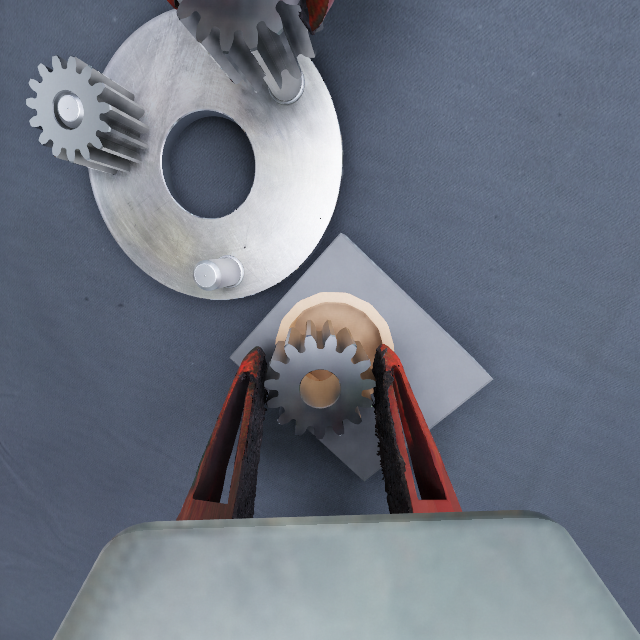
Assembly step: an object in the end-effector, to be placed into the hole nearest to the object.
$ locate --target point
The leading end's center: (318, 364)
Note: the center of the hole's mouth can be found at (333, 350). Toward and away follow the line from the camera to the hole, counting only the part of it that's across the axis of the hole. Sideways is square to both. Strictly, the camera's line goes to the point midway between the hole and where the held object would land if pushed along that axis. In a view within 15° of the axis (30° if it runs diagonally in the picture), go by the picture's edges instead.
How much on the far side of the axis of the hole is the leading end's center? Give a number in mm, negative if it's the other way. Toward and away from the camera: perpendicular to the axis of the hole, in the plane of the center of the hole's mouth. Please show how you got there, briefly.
Leading end at (318, 364), hole at (333, 350)
Gap along the axis ≈ 10.1 mm
Pushed straight in, it lands at (322, 357)
Its miss has a component of 10.3 px away from the camera
Scale that way ≈ 1.97 px/mm
Offset = 10.3 / 1.97 = 5.2 mm
Answer: 5.2
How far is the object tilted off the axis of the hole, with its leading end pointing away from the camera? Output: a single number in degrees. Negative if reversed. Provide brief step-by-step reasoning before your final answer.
Leading end at (318, 364)
20 mm back along its center line: (319, 383)
If it were straight, that would be at (310, 383)
The difference has a component of 3.1 px toward the camera
At about 2.35 px/mm, that's 3.1 / 2.35 = 1.3 mm
Its rear end leans asin(1.3 / 20) = 4° that way, so its leading end points away from the camera
Answer: 4
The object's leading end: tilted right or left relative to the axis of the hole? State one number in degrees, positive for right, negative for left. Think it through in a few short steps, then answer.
Leading end at (318, 364)
20 mm back along its center line: (319, 383)
If it were straight, that would be at (310, 383)
The difference has a component of 8.5 px right
At about 2.57 px/mm, that's 8.5 / 2.57 = 3.3 mm
Its rear end leans asin(3.3 / 20) = 9° that way, so its leading end points left
Answer: -9
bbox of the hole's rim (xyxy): [285, 302, 383, 396]
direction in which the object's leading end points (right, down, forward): [-0.03, -0.22, 0.98]
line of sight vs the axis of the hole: 20°
